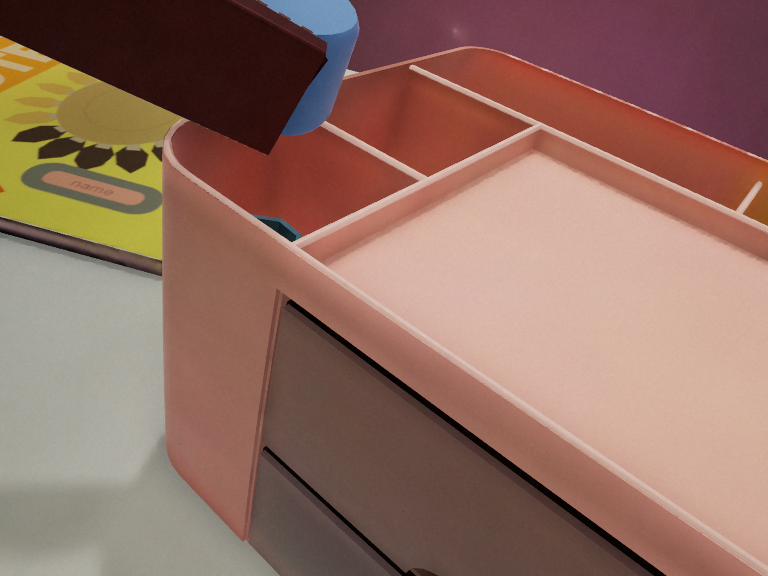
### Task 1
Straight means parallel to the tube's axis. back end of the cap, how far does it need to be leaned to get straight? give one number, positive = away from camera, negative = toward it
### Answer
+8°
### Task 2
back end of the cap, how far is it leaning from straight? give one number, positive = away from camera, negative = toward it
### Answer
-8°
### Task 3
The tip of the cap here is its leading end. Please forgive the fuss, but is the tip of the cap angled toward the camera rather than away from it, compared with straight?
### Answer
No
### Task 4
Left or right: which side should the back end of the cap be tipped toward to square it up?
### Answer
Left
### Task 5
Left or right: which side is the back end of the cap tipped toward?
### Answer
Right
